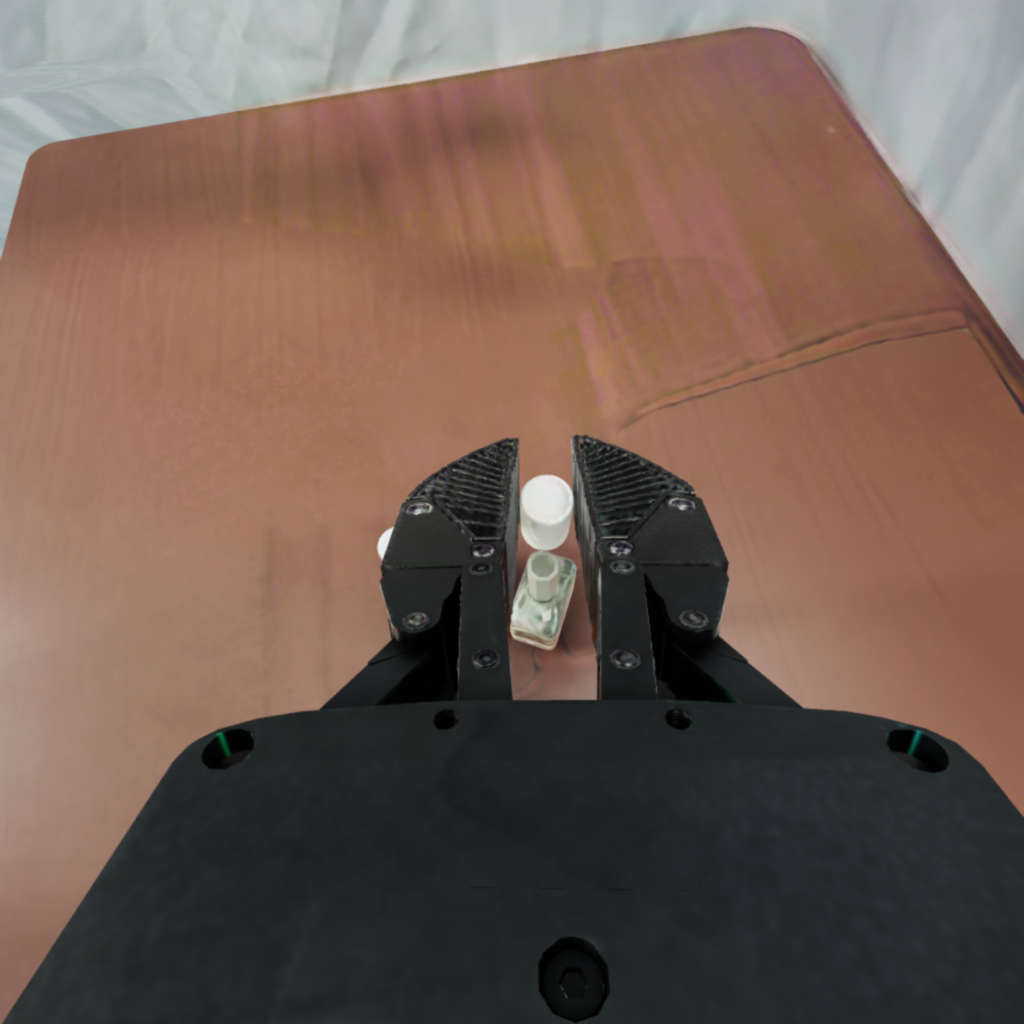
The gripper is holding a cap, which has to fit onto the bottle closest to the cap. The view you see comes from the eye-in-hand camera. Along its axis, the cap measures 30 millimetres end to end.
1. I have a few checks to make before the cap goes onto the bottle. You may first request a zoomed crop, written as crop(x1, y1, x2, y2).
crop(470, 470, 640, 640)
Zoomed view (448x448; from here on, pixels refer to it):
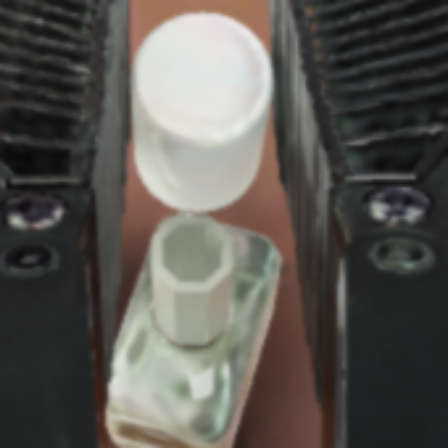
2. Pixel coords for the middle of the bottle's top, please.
(192, 252)
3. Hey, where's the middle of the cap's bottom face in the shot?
(197, 151)
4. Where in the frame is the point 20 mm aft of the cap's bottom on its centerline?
(200, 103)
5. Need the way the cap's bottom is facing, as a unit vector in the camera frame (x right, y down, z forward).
[0.04, 0.30, 0.95]
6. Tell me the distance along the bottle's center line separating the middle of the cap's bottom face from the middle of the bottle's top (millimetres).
23 mm
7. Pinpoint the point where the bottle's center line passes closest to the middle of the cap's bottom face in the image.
(192, 191)
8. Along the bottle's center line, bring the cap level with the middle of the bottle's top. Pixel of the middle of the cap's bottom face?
(196, 215)
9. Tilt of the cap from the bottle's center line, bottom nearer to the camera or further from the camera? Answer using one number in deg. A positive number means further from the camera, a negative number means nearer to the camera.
7
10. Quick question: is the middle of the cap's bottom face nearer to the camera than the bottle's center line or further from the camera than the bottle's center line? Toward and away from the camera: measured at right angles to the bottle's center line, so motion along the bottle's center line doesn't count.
Further
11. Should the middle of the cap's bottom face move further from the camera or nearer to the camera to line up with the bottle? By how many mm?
Nearer, 6 mm
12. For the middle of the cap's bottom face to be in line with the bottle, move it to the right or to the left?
Left
